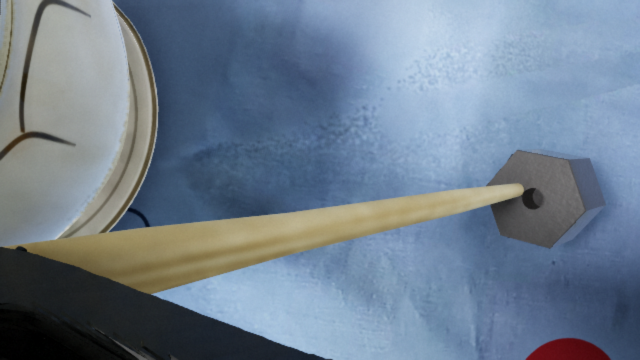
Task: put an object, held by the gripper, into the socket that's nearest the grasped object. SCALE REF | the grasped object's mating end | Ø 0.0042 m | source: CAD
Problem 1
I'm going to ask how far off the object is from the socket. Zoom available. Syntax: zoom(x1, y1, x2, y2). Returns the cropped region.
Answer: zoom(480, 140, 580, 240)
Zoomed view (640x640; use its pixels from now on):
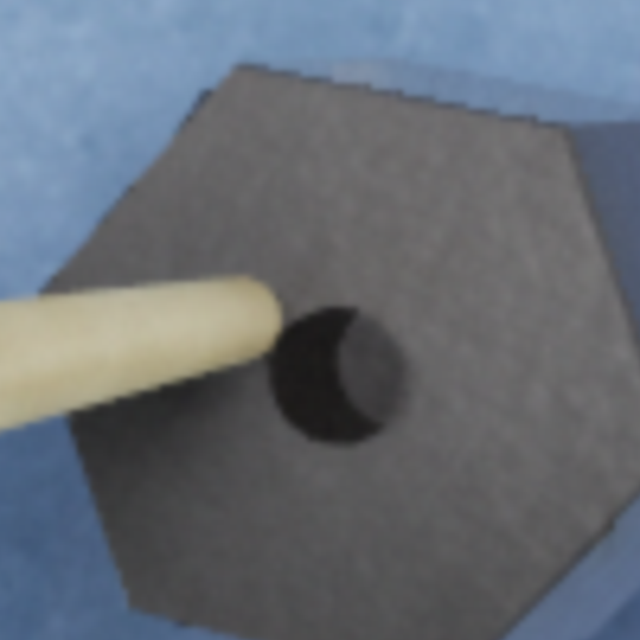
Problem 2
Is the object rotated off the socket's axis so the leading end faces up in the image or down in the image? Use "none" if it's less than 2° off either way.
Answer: none
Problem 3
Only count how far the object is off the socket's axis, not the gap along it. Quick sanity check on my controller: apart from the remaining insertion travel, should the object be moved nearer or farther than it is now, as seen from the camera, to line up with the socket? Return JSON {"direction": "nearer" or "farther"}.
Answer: {"direction": "nearer"}
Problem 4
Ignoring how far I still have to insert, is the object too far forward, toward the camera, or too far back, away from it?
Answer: It's too far back.
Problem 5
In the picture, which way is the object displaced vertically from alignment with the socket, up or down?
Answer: Up
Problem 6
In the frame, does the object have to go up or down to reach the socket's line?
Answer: It has to go down in the frame.
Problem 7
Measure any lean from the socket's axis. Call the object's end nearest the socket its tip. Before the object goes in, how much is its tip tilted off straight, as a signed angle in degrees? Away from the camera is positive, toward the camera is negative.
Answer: +2°
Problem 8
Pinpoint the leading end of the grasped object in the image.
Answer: [248, 317]
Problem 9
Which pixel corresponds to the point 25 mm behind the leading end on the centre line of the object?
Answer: [73, 350]
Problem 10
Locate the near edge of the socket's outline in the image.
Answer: [406, 364]
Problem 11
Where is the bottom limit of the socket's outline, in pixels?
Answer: [352, 444]
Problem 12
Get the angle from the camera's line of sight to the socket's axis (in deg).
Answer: 18°
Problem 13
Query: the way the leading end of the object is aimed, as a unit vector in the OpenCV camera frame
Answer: [0.54, -0.05, 0.84]
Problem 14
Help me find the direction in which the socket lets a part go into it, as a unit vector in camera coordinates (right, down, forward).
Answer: [0.57, -0.04, 0.82]
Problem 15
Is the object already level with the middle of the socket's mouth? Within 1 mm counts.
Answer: yes
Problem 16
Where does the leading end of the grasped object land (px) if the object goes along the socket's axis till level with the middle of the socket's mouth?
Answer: [253, 316]
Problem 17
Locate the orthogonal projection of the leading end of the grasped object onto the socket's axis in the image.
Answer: [333, 377]
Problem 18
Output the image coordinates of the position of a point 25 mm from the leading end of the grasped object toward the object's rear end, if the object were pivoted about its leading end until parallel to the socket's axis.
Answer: [54, 348]
